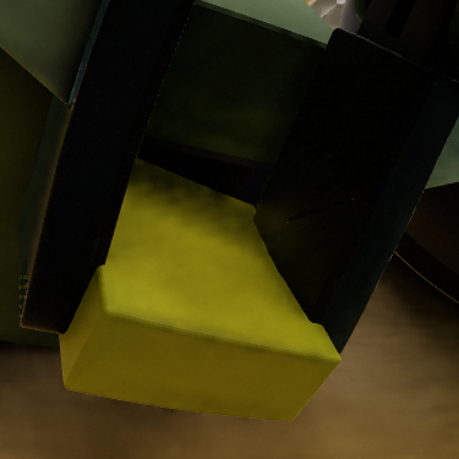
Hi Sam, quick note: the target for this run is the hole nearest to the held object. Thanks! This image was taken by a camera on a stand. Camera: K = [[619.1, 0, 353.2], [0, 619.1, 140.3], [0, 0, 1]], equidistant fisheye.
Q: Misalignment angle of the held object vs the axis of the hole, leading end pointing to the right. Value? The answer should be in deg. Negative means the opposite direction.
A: -1.1
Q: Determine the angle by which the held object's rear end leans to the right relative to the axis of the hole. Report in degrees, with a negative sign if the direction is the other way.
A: 1.1
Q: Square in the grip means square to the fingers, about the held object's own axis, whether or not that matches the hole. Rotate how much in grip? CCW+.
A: +8.9°
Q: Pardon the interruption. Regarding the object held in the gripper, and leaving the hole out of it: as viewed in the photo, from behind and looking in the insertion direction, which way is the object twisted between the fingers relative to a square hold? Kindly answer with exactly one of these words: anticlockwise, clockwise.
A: clockwise
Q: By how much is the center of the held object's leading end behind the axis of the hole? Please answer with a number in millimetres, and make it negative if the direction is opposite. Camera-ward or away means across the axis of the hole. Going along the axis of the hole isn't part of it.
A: 0
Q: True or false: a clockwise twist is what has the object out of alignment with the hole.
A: True
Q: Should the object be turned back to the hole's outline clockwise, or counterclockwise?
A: counterclockwise
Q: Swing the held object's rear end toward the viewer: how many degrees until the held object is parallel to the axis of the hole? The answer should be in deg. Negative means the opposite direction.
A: -3.9
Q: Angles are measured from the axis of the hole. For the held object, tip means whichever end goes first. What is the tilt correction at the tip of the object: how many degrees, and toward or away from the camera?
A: 3.9° toward the camera
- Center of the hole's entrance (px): [151, 183]
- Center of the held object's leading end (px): [156, 203]
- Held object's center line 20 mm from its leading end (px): [186, 297]
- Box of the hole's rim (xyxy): [46, 126, 253, 230]
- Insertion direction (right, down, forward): [-0.40, -0.52, 0.75]
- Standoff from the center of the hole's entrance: 5 mm
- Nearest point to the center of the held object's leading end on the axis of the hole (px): [157, 205]
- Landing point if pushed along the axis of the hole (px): [151, 181]
